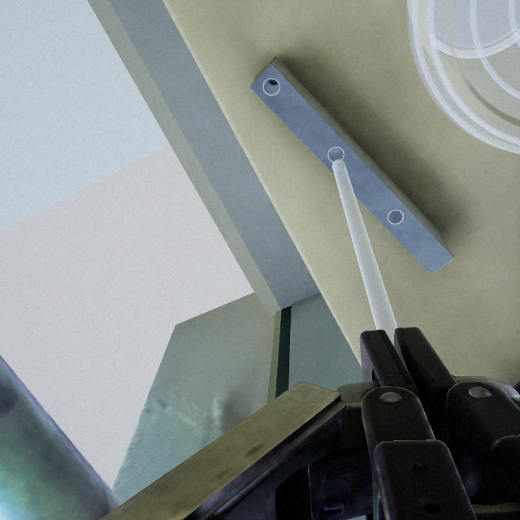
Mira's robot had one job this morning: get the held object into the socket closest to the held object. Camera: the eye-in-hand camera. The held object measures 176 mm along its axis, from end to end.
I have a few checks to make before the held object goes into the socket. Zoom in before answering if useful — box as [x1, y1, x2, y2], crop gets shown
[300, 140, 400, 240]
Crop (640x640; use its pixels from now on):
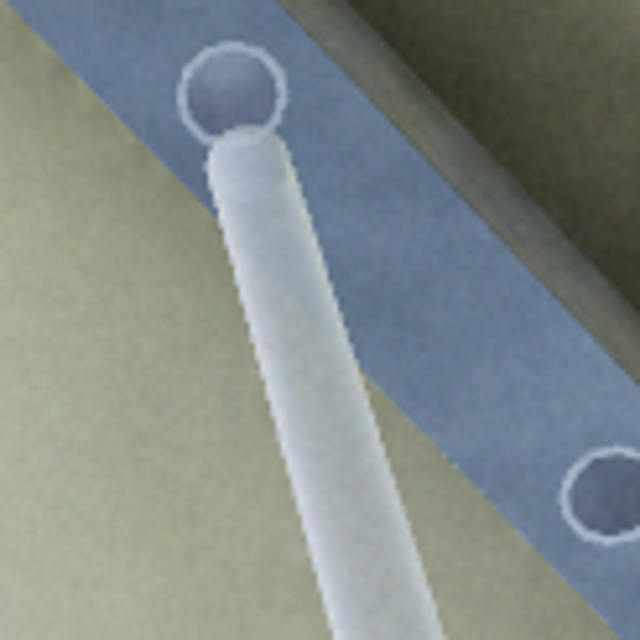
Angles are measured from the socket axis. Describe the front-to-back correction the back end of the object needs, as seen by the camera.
Leaning toward the camera
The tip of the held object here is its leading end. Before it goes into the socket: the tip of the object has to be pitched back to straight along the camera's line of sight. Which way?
Away from the lens
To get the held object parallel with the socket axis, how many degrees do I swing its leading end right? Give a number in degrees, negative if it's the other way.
+3
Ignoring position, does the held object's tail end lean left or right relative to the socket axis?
right
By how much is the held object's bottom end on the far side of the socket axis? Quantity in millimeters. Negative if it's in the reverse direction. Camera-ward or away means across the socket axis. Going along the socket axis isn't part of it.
+3.5
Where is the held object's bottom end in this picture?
[247, 164]
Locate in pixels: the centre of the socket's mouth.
[232, 95]
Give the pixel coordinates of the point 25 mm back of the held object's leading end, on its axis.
[290, 308]
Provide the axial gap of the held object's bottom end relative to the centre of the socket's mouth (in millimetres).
5.8
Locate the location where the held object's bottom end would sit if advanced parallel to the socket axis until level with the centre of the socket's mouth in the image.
[243, 141]
